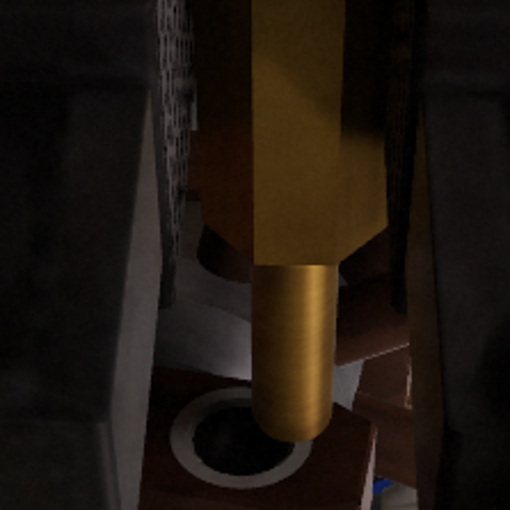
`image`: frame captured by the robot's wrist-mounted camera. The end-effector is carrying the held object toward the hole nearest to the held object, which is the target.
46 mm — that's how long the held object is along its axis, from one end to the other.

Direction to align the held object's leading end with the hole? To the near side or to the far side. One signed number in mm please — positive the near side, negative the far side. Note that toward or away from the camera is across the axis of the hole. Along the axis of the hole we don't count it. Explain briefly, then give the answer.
Leading end at (291, 416), hole at (241, 437)
Gap along the axis ≈ 1.9 mm
Pushed straight in, it lands at (292, 440)
Its miss has a component of 3.1 px to the near side
Scale that way ≈ 11.15 px/mm
Offset = 3.1 / 11.15 = 0.3 mm
Answer: -0.3
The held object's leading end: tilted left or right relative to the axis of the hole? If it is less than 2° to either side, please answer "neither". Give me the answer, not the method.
neither
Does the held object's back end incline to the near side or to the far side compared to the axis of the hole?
Near side
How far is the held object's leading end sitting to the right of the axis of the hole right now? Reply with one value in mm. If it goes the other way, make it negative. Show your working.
Leading end at (291, 416), hole at (241, 437)
Gap along the axis ≈ 1.9 mm
Pushed straight in, it lands at (292, 440)
Its miss has a component of 50.7 px right
Scale that way ≈ 15.83 px/mm
Offset = 50.7 / 15.83 = 3.2 mm
Answer: 3.2
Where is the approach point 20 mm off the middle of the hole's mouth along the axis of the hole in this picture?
(235, 170)
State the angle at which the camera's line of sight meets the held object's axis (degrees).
35
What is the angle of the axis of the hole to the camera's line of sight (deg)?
48
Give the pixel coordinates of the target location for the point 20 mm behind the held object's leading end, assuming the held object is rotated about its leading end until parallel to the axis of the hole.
(290, 143)
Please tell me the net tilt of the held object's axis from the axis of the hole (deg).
13
